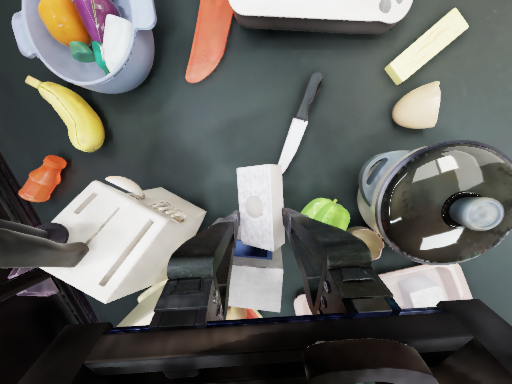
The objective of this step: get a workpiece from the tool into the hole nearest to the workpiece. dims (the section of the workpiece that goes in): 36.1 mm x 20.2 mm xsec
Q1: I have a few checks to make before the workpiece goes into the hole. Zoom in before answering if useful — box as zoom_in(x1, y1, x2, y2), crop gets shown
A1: zoom_in(200, 160, 340, 300)
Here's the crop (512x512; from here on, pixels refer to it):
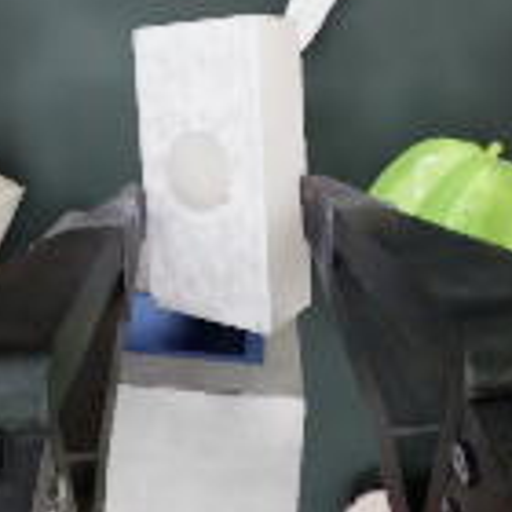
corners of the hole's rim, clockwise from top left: (100, 291), (247, 304), (244, 356), (71, 340)
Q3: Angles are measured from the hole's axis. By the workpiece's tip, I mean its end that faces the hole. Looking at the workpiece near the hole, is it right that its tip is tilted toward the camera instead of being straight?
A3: Yes
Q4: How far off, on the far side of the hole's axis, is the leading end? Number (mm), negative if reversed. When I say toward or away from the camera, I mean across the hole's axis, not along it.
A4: -2
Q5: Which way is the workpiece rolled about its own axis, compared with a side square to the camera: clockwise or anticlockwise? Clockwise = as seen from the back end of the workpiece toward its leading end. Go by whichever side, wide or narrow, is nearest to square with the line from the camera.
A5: clockwise
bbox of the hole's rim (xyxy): [71, 291, 247, 356]
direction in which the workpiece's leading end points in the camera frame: [0.06, 1.00, 0.08]
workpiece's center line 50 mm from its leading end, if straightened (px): (240, 112)
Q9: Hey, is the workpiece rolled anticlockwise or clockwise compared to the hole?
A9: clockwise
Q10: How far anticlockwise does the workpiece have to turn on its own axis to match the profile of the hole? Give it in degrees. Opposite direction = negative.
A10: +31.0
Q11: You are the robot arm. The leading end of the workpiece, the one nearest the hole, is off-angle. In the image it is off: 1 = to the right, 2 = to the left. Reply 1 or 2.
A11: 1
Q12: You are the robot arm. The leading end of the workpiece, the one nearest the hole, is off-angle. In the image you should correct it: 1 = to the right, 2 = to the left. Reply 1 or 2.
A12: 2
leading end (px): (230, 305)
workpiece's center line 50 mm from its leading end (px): (219, 110)
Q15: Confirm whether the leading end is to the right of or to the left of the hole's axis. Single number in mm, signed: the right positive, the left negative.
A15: +16
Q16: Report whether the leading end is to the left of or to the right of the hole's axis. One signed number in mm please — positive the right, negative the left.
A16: +16
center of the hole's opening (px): (165, 321)
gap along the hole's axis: 6 mm
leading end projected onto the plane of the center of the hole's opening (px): (229, 327)
